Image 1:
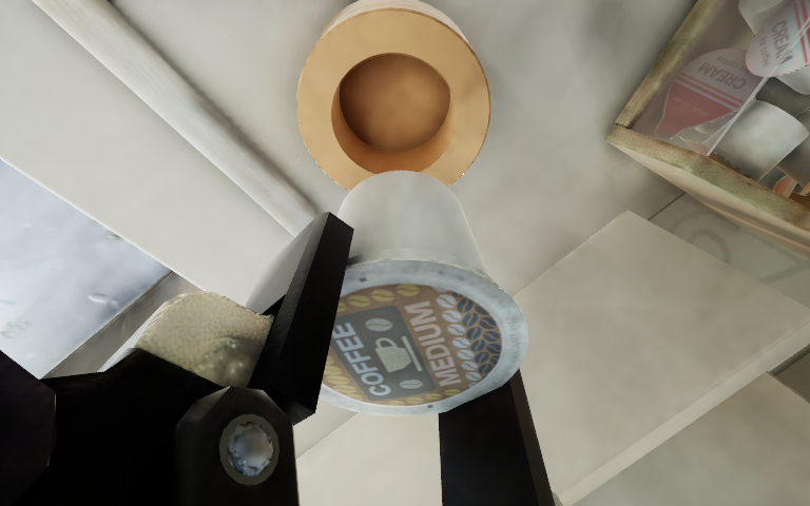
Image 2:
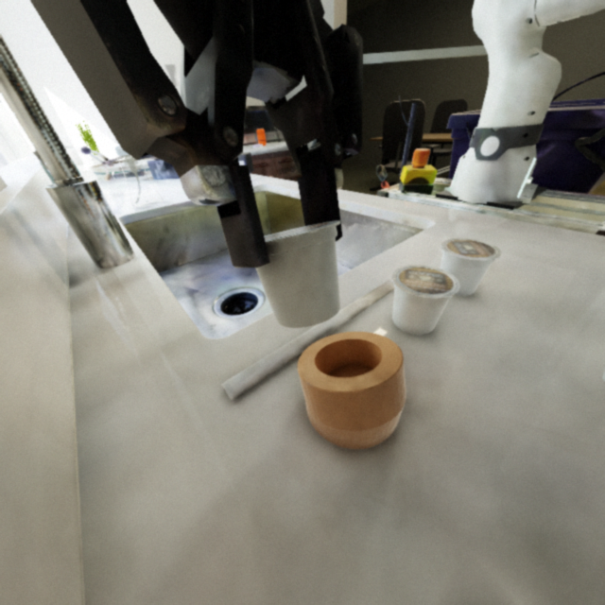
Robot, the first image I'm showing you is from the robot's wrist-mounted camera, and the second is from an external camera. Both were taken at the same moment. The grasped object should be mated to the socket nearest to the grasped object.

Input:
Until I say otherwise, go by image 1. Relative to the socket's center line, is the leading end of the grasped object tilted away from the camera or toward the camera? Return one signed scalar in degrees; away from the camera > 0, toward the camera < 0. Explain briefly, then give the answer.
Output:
If it were straight, the grasped object would be seen about 35° from end-on
It's seen about 36° from end-on
Its tail end leans 36 - 35 = 1° away from the camera, so its leading end points toward the camera
Final answer: -1

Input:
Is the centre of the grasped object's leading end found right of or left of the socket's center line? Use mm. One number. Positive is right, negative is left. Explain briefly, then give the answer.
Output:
Leading end at [401, 225], socket at [393, 121]
Gap along the axis ≈ 34.4 mm
Pushed straight in, it lands at [401, 170]
Its miss has a component of 8.7 px right
Scale that way ≈ 2.9 px/mm
Offset = 8.7 / 2.9 = 3.0 mm
Final answer: 3.0

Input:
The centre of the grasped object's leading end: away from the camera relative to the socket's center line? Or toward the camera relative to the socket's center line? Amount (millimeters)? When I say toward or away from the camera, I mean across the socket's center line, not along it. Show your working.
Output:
Image 1: leading end at [401, 225], socket at [393, 121]
Image 2: leading end at [308, 313], socket at [347, 355]
Let g be the gap along the axis, d the offset away from image 1's camera, and s the offset to the right in image 1
s ≈ 3.0 mm
In image 1 it looks 28.7 mm out along the axis: 0.35 g + 0.94 d - 0.03 s = 28.7
In image 2 it looks 26.1 mm out along the axis: 0.84 g - 0.06 d - 0.54 s = 26.1
Solving: g = 34.3 mm, d = 17.9 mm
Final answer: away, 17.9 mm

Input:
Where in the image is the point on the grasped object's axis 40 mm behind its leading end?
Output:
[402, 335]

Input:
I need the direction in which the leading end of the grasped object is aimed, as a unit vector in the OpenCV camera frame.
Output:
[-0.02, -0.64, 0.77]

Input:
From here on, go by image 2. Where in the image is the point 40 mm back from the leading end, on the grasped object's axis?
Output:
[291, 241]

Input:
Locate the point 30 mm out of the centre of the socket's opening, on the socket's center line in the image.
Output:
[339, 311]

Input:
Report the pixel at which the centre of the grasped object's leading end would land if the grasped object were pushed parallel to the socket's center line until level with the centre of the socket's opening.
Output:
[319, 364]

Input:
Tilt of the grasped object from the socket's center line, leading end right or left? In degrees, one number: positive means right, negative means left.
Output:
0

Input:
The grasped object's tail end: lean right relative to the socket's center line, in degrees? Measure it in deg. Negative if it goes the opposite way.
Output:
0
